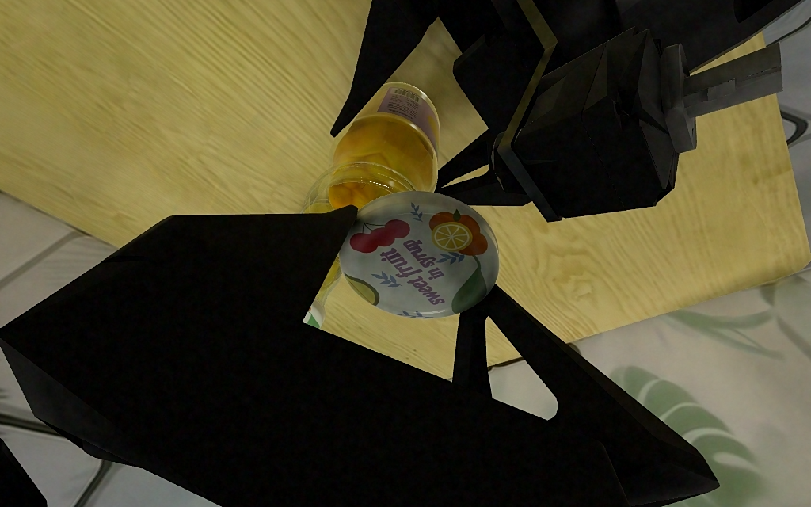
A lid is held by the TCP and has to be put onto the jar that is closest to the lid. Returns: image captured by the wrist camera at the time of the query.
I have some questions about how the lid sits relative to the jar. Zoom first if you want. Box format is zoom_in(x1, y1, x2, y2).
zoom_in(170, 47, 630, 507)
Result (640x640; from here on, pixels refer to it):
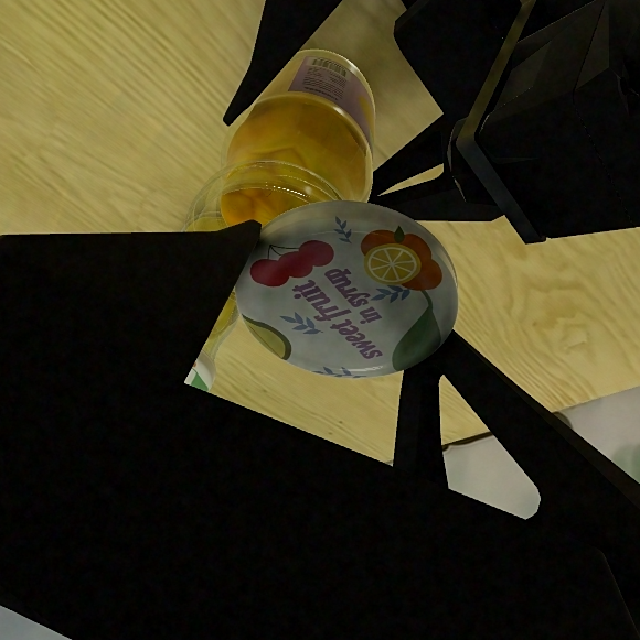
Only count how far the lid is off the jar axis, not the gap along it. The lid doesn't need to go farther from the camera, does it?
Yes, it does.
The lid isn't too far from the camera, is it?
No, it isn't.
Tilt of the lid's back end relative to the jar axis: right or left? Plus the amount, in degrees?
1 deg left
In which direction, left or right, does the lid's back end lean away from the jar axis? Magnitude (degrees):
1 deg left
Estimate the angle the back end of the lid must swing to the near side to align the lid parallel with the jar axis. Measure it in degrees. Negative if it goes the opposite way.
-1
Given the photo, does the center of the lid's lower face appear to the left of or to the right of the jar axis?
right
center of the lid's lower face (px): (345, 293)
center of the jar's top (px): (269, 258)
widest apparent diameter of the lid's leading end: 217 px
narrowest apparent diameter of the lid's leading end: 160 px
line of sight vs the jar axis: 42 deg
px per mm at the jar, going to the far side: 2.4
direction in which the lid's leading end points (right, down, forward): [0.11, -0.67, 0.73]
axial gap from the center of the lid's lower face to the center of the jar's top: 0.015 m
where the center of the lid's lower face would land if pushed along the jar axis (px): (349, 258)
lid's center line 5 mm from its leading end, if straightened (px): (344, 306)
